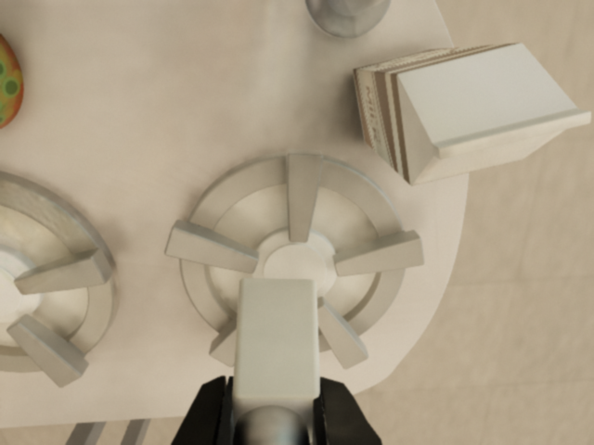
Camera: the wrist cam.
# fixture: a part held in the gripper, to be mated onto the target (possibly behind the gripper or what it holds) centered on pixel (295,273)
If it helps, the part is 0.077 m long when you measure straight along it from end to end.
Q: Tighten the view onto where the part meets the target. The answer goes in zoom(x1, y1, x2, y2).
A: zoom(170, 135, 480, 445)
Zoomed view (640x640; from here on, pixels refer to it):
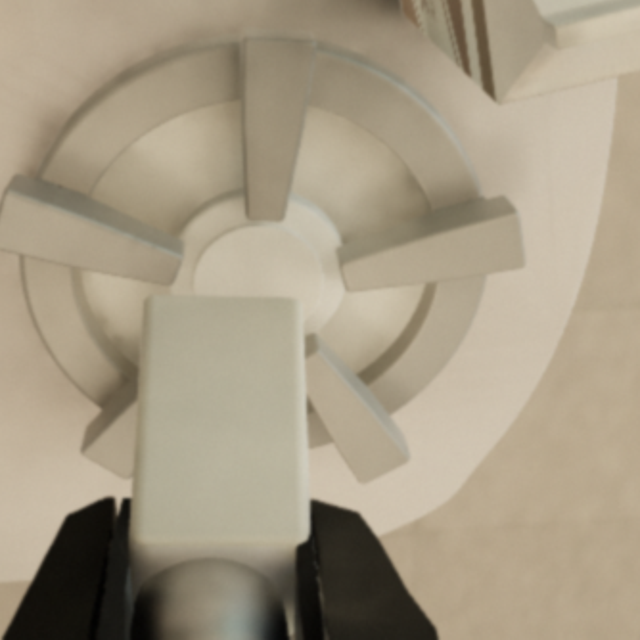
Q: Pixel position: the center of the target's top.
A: (258, 284)
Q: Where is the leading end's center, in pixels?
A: (221, 352)
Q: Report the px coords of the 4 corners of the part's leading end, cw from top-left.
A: (143, 293), (303, 296), (290, 405), (146, 403)
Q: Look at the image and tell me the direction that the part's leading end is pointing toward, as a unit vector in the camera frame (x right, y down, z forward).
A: [-0.03, -0.54, 0.84]
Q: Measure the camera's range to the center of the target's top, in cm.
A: 21.6 cm
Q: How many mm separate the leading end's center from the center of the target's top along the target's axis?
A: 35.4 mm
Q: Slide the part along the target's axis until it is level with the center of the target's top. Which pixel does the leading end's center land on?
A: (221, 274)
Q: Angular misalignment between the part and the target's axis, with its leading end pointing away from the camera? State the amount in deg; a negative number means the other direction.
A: -10
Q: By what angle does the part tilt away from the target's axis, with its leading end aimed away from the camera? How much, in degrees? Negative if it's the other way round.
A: -10
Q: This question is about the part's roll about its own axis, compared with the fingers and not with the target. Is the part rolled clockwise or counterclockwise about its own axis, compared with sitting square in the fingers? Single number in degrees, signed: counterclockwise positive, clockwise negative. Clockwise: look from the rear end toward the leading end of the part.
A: -4
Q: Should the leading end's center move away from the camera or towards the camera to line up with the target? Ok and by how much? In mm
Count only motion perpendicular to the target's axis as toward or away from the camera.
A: 3.5 mm away
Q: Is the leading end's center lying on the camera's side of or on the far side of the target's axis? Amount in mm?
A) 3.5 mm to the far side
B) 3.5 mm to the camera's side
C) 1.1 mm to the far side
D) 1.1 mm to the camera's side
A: B
